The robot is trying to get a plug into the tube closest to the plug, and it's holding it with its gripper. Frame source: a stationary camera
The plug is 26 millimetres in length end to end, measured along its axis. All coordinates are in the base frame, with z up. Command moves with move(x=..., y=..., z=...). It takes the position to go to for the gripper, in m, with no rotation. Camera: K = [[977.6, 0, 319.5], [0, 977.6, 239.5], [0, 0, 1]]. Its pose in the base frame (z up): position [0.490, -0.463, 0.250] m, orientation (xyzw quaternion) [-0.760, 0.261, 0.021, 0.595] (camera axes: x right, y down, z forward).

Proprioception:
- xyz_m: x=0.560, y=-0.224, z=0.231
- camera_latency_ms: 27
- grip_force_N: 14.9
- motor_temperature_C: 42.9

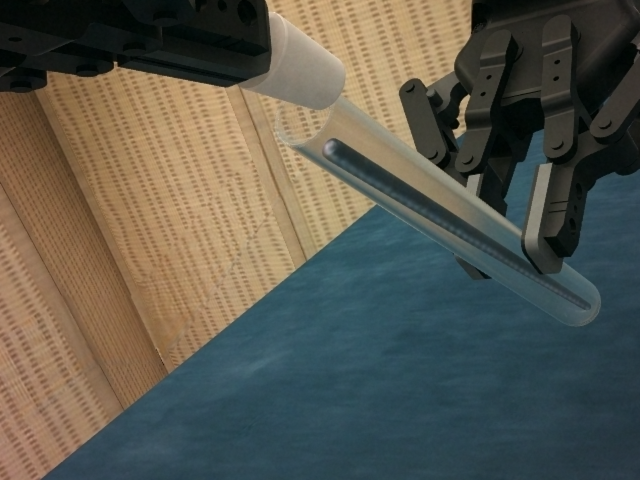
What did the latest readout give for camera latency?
27 ms
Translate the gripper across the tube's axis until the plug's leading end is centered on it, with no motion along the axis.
move(x=0.551, y=-0.216, z=0.229)
